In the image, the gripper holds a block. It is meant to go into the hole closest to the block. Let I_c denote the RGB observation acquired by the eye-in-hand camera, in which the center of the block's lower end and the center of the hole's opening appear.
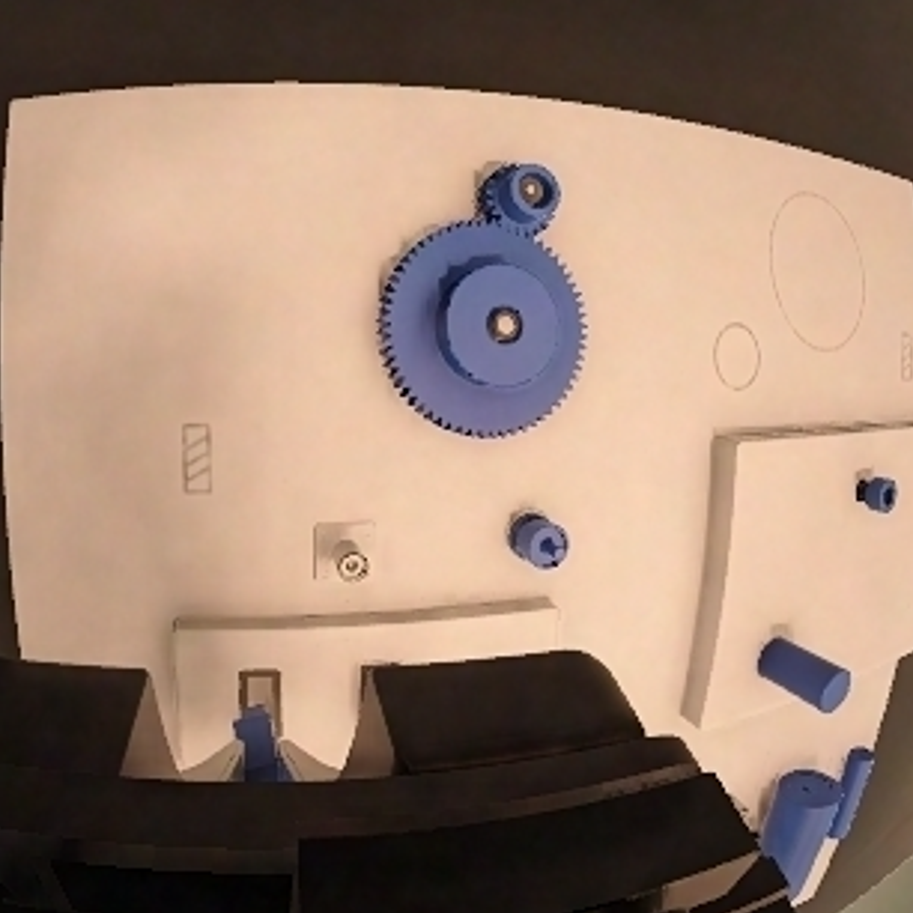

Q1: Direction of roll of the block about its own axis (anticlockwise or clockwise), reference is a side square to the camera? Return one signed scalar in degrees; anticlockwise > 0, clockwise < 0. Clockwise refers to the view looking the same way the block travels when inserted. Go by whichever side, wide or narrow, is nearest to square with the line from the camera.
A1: 13
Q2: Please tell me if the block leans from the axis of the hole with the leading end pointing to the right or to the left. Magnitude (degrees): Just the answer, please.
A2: 0°
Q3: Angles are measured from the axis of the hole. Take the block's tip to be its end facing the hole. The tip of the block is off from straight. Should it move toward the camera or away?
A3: toward
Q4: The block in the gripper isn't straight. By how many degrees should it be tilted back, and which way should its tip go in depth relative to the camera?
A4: 4°, tip toward the camera
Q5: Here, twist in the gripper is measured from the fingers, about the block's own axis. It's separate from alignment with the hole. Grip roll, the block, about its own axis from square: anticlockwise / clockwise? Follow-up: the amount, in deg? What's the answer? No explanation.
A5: 14° anticlockwise
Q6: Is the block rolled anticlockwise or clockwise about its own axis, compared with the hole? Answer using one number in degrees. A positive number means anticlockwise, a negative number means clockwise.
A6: 13
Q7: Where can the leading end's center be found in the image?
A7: [261, 734]
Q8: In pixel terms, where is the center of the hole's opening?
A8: [260, 705]
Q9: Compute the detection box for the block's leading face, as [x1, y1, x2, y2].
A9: [240, 702, 281, 765]
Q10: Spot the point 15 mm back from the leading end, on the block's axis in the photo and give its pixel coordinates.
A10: [261, 761]
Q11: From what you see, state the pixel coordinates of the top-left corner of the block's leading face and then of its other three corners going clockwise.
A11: [240, 708], [264, 702], [281, 760], [257, 765]
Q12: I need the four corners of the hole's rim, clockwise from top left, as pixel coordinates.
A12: [247, 677], [272, 676], [273, 732], [248, 733]
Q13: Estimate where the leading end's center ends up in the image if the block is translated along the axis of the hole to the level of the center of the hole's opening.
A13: [260, 700]
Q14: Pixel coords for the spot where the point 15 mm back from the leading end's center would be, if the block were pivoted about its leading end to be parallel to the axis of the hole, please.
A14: [261, 764]
